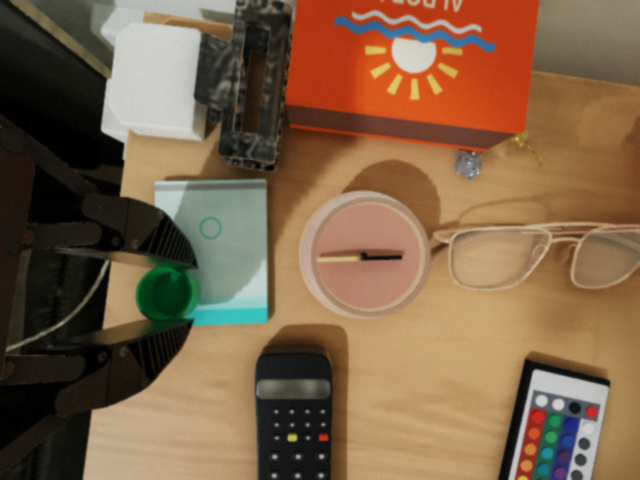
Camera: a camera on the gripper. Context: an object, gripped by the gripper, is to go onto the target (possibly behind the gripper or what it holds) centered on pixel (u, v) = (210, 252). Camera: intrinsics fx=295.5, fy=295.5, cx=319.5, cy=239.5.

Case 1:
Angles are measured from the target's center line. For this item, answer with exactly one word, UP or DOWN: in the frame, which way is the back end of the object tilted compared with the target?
UP
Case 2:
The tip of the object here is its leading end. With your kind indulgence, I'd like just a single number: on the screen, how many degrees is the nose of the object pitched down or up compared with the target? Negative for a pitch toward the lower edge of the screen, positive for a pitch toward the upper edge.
-8.8°
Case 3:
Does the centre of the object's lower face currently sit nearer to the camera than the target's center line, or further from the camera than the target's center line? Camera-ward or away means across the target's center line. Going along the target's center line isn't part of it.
Further
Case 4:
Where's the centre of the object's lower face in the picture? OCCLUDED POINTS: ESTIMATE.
(176, 293)
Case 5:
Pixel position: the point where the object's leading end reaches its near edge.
(201, 286)
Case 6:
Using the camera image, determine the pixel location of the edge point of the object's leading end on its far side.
(150, 300)
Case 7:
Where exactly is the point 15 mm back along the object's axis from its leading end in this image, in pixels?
(163, 293)
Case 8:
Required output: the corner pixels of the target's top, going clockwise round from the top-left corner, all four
(153, 179), (265, 178), (267, 324), (155, 327)
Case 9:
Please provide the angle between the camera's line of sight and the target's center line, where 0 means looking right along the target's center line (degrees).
18.6°
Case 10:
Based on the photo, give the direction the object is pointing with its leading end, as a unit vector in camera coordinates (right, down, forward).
[-0.02, 0.16, 0.99]
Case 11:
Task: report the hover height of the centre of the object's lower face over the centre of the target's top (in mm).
5.8 mm
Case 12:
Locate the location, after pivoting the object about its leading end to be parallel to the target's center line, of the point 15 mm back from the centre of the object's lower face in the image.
(163, 298)
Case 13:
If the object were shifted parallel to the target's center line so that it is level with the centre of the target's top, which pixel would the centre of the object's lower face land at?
(180, 291)
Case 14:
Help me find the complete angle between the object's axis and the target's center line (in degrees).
9.0°
